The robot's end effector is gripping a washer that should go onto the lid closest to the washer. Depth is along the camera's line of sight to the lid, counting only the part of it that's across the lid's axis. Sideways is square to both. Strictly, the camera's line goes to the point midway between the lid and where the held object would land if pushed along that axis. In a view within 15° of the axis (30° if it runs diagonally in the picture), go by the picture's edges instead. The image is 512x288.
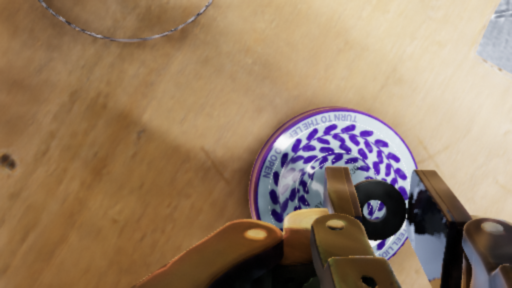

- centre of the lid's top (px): (338, 194)
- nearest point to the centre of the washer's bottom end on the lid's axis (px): (371, 210)
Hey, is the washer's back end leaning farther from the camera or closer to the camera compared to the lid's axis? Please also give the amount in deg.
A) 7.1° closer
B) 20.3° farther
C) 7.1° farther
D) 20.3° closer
A
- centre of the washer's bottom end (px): (373, 208)
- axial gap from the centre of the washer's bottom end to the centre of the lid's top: 34 mm
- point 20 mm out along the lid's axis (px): (355, 202)
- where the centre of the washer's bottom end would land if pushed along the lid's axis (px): (340, 193)
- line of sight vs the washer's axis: 19.1°
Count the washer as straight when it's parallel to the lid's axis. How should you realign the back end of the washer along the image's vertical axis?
Tilt it up
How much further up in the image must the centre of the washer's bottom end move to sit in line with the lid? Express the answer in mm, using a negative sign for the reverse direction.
-1
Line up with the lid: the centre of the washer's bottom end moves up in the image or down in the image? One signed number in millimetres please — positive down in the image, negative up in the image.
1
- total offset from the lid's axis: 1 mm
